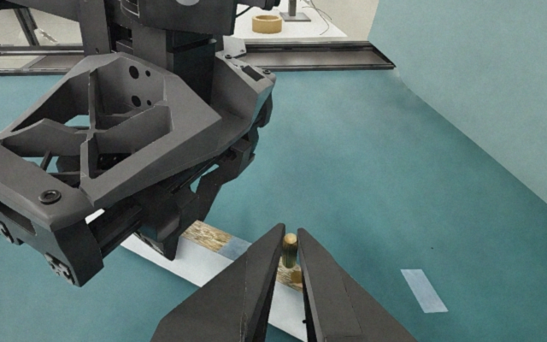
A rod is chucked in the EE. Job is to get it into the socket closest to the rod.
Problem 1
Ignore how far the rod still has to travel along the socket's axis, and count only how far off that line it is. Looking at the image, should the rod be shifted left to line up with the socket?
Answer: No

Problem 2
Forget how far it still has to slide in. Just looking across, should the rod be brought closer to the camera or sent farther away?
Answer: closer

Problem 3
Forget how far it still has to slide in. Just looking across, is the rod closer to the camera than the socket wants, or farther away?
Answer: farther away

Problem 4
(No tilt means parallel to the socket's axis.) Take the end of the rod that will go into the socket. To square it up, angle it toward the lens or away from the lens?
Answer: Toward the lens

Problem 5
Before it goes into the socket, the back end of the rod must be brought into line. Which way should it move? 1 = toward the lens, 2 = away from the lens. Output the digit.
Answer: 2

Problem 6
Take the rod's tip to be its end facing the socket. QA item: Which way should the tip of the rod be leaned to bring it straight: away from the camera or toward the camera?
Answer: The tip should be leaned 6° toward the camera.
